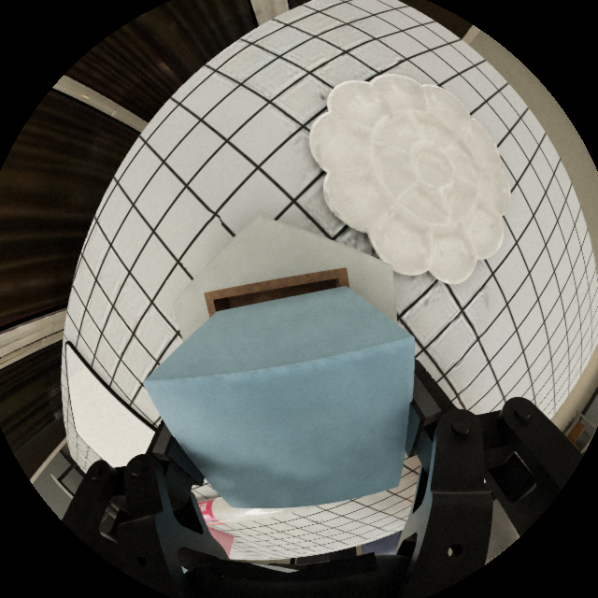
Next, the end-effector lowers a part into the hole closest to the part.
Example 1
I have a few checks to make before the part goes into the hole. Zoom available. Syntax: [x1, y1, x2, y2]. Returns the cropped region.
[90, 230, 440, 580]
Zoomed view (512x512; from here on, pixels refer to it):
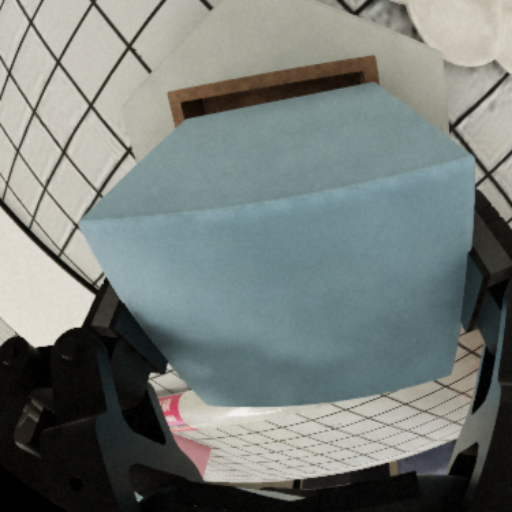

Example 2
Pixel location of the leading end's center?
(297, 187)

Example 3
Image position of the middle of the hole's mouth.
(284, 175)

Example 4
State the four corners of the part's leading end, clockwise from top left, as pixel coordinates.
(185, 118), (375, 80), (393, 238), (236, 265)

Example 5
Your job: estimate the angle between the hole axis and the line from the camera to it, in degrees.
26°

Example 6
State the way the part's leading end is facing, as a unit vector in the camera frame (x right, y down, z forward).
[-0.03, -0.22, 0.97]

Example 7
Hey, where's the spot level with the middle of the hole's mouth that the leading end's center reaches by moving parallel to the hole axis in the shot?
(298, 180)

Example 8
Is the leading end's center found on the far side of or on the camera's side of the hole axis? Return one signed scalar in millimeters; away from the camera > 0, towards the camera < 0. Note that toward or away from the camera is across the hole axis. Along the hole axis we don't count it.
+0.7

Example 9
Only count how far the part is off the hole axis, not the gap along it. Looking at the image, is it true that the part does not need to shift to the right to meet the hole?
Yes

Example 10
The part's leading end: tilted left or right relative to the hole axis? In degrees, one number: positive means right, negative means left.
-6

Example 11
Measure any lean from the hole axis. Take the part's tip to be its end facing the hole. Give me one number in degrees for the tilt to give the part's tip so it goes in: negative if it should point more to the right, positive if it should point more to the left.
-6°

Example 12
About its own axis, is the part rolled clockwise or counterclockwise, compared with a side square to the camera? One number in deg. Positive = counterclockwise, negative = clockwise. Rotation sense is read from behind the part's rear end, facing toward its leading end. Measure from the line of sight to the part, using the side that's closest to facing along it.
+10
